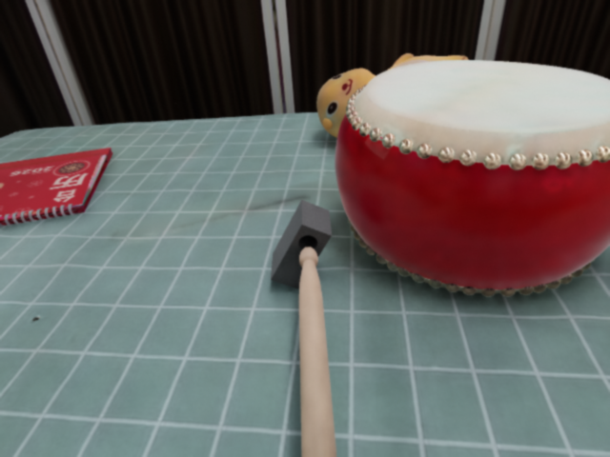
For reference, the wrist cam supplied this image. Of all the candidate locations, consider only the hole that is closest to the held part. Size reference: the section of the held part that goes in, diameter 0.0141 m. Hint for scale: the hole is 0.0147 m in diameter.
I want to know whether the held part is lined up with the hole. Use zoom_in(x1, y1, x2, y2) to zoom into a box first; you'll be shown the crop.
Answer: zoom_in(270, 220, 370, 320)
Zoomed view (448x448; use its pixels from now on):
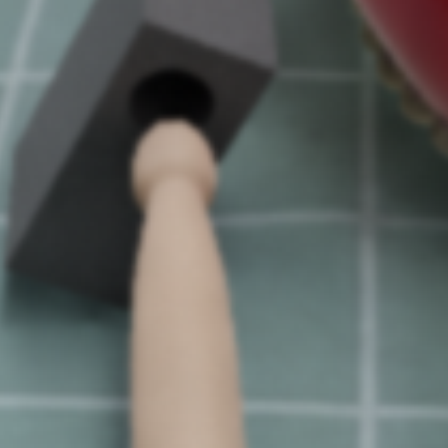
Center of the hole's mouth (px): (171,104)
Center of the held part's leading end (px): (171,134)
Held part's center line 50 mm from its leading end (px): (182,334)
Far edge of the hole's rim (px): (172,137)
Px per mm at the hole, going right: 5.8
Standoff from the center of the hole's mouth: 2 mm
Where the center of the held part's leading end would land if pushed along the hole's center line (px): (171,126)
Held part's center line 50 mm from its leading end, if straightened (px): (177,340)
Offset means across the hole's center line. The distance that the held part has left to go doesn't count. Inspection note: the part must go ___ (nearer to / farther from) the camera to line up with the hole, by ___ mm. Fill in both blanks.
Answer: Nearer to, 5 mm
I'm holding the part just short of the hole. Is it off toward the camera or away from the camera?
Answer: It's off away from the camera.
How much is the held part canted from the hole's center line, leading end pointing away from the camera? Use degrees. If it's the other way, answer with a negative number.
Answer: 1.6
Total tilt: 1.8°
